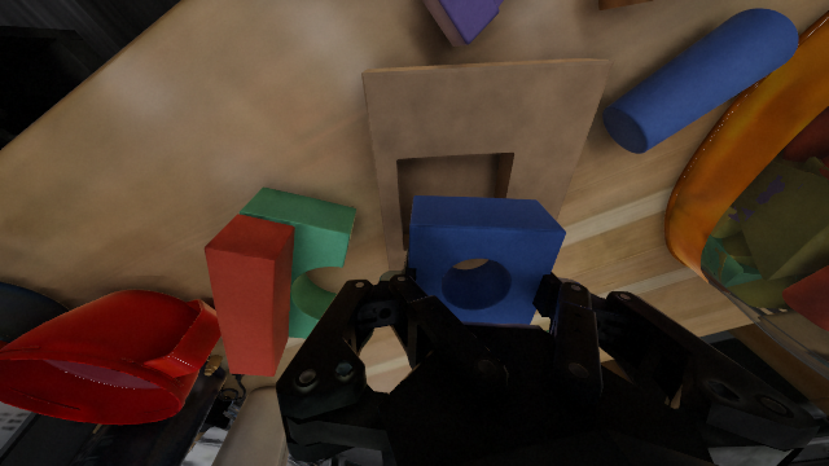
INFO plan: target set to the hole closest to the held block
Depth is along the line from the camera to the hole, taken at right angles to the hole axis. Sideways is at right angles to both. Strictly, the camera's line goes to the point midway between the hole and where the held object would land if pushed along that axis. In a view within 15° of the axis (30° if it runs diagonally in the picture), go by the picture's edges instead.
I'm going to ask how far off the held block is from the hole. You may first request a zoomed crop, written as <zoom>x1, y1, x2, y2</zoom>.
<zoom>340, 60, 560, 280</zoom>
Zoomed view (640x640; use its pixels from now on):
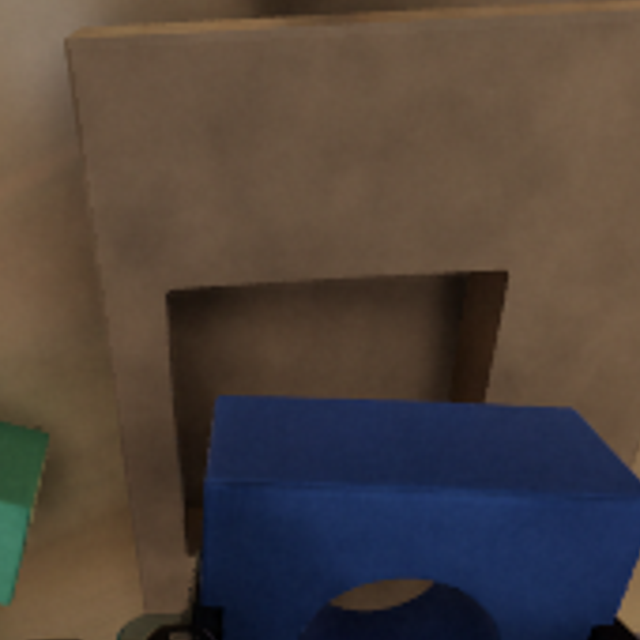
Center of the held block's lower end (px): (371, 547)
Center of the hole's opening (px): (329, 430)
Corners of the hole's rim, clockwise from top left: (162, 289), (511, 267), (456, 539), (185, 558)
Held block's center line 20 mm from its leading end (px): (384, 601)
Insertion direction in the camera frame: [-0.06, -0.59, 0.80]
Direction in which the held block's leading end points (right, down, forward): [0.04, -0.52, 0.85]
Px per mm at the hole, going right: 4.1
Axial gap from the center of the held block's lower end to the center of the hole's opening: 25.8 mm
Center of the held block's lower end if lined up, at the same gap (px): (350, 490)
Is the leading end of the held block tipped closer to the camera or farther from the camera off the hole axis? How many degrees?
7° farther
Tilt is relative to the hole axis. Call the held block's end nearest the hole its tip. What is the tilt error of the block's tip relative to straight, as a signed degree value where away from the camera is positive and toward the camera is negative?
+7°
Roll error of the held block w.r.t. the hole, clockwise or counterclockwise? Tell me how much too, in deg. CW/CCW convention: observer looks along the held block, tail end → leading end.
3° clockwise
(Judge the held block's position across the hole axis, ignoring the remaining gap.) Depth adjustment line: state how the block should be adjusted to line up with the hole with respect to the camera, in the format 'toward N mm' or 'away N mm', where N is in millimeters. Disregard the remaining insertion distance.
toward 18.2 mm
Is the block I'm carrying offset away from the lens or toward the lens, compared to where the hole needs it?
It's offset away from the lens.
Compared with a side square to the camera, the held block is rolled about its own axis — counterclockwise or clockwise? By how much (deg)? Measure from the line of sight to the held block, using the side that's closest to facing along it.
18° clockwise
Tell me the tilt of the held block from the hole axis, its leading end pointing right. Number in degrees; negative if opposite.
+4
